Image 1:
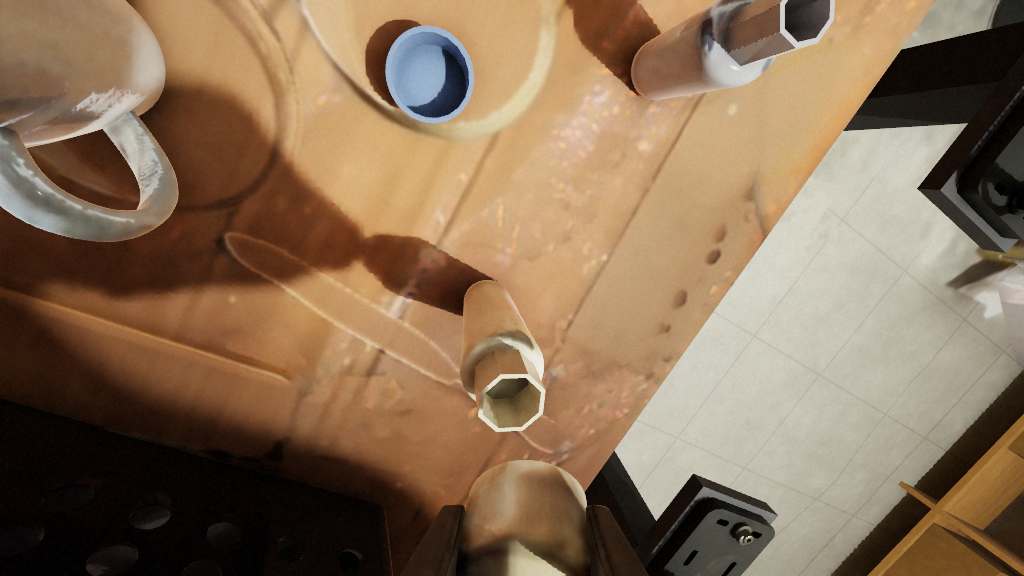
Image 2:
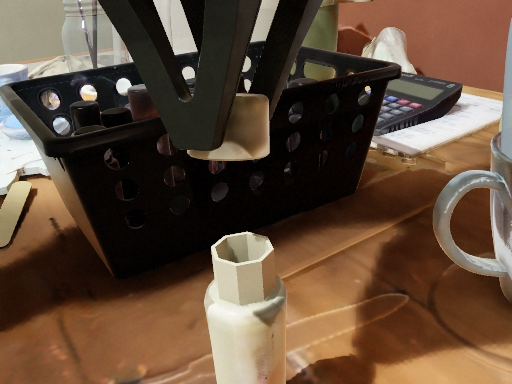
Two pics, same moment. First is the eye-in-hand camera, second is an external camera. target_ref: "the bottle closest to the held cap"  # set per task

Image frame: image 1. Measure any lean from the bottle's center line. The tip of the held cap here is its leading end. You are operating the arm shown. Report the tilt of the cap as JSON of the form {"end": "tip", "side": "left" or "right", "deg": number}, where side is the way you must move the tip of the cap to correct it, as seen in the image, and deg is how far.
{"end": "tip", "side": "left", "deg": 15}
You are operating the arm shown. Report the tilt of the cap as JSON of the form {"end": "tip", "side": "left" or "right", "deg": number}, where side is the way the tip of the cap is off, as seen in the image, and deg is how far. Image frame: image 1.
{"end": "tip", "side": "right", "deg": 15}
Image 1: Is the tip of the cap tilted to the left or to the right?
The tip is tilted to the right.
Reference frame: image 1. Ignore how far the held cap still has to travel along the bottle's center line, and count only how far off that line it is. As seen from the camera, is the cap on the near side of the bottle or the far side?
far
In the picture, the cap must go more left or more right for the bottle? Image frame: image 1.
More right
